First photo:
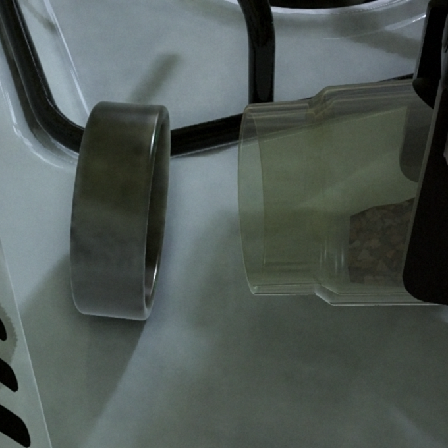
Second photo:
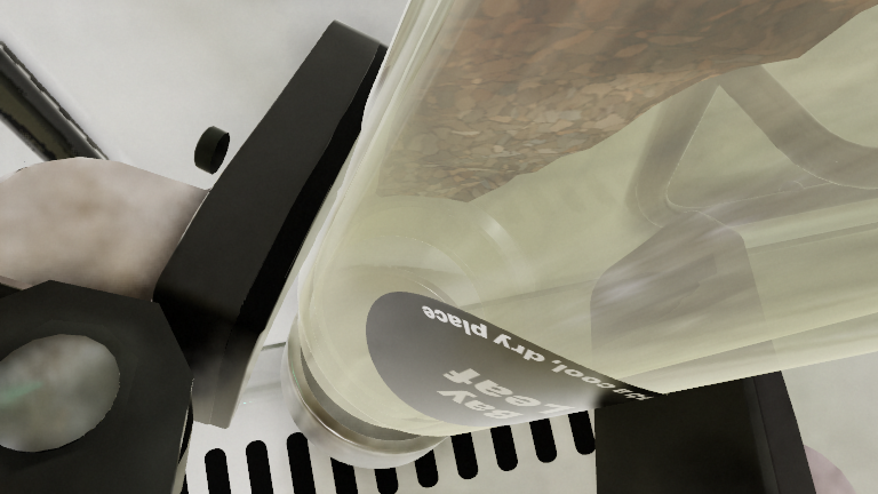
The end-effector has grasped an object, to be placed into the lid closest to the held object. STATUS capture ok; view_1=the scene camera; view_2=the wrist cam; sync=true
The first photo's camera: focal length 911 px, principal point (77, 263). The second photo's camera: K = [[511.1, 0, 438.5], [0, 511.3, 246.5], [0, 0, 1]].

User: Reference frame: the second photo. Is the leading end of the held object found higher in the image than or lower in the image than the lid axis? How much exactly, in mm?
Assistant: lower, 3.2 mm
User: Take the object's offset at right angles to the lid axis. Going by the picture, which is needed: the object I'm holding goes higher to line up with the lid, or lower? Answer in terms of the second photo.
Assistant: higher
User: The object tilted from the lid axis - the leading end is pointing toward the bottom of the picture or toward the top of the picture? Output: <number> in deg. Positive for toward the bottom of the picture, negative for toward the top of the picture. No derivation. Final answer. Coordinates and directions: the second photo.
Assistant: -11
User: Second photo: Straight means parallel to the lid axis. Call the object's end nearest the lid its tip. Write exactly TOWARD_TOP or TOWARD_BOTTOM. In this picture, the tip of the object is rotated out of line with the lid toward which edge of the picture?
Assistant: TOWARD_TOP
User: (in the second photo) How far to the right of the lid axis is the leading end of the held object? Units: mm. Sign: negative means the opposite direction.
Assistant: -2.9
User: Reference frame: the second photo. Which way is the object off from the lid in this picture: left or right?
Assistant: left
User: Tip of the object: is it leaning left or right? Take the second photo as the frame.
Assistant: Left.
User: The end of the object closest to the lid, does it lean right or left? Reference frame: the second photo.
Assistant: It leans left.
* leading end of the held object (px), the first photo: (251, 200)
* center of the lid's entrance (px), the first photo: (157, 213)
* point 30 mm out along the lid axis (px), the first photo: (308, 226)
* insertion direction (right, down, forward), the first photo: [-0.98, -0.09, 0.17]
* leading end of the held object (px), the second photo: (402, 321)
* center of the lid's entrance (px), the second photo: (391, 348)
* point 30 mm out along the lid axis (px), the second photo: (438, 278)
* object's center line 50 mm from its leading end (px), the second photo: (555, 192)
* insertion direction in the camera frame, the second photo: [-0.35, 0.56, 0.75]
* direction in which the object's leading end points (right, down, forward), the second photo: [-0.38, 0.39, 0.84]
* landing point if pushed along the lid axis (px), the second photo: (377, 360)
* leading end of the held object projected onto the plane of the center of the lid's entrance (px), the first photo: (159, 192)
